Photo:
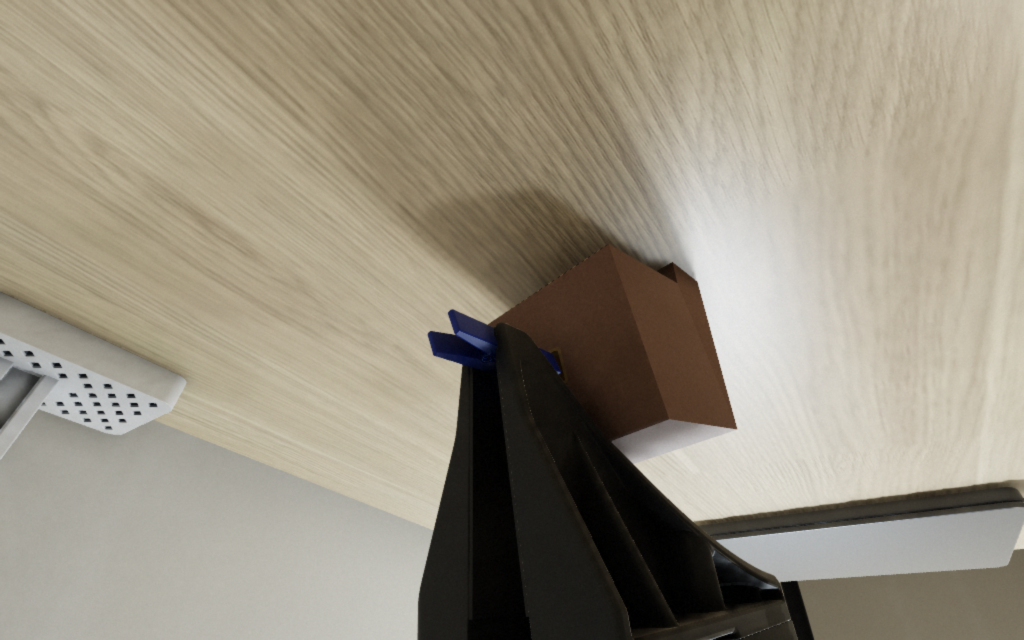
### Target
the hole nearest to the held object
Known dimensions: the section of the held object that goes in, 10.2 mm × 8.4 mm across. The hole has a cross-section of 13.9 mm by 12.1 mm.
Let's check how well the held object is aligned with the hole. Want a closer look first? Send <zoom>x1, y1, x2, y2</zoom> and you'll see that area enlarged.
<zoom>440, 280, 650, 490</zoom>
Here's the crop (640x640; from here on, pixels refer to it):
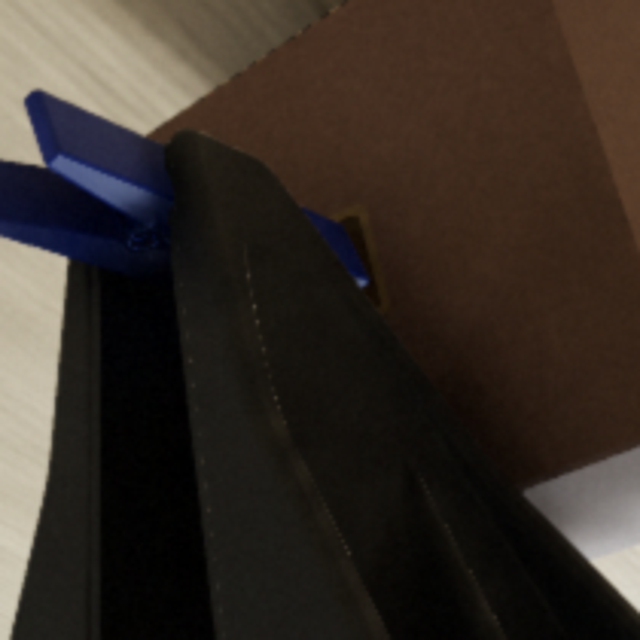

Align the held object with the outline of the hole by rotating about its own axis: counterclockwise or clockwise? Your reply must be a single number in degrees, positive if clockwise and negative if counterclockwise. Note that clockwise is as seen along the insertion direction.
15

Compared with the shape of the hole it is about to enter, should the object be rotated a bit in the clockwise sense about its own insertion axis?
Yes
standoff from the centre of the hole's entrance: 6.9 mm

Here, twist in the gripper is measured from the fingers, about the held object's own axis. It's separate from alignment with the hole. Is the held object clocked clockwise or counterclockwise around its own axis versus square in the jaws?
counterclockwise
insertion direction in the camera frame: [0.70, 0.21, 0.68]
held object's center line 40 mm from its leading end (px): (47, 173)
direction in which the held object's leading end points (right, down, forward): [0.66, 0.30, 0.69]

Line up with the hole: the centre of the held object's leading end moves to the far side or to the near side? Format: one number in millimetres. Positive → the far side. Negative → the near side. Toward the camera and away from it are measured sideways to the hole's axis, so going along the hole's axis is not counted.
6.5

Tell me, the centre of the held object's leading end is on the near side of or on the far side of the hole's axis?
near side
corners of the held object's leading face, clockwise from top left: (284, 276), (345, 224), (373, 281), (310, 333)

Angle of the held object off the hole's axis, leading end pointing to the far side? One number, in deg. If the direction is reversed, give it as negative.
1

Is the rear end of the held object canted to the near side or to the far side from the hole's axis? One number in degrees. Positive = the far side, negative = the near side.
-1
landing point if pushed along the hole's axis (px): (369, 287)
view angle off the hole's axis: 41°
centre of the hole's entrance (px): (323, 284)

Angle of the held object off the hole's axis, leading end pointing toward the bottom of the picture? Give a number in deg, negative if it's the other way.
5

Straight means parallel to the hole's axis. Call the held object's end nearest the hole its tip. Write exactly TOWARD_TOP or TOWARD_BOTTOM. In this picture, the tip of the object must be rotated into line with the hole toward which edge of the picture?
TOWARD_TOP
